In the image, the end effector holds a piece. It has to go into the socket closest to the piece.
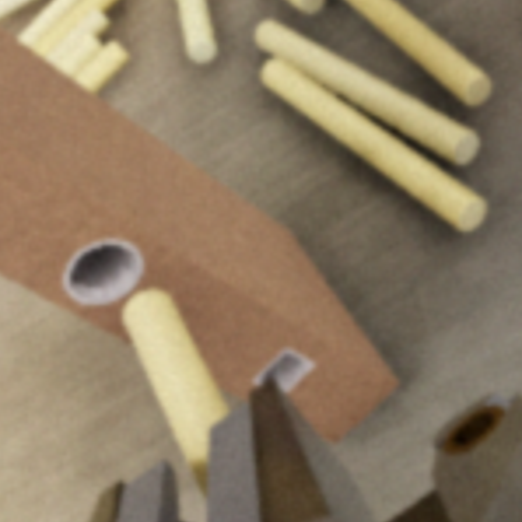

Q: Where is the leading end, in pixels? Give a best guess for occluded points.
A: (147, 308)

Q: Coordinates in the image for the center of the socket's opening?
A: (103, 272)

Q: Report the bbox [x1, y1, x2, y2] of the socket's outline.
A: [69, 244, 137, 300]

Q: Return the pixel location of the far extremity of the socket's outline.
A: (115, 295)

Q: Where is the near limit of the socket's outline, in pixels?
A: (91, 249)

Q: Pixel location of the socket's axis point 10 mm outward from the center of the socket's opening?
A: (120, 308)

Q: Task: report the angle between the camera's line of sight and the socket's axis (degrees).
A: 43 degrees

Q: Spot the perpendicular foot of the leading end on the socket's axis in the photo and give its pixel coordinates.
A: (116, 299)

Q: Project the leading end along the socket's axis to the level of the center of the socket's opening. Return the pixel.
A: (133, 281)

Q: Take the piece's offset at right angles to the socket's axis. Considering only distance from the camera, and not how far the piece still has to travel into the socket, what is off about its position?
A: It is too far from the camera

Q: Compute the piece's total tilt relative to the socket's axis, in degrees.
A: 2 degrees
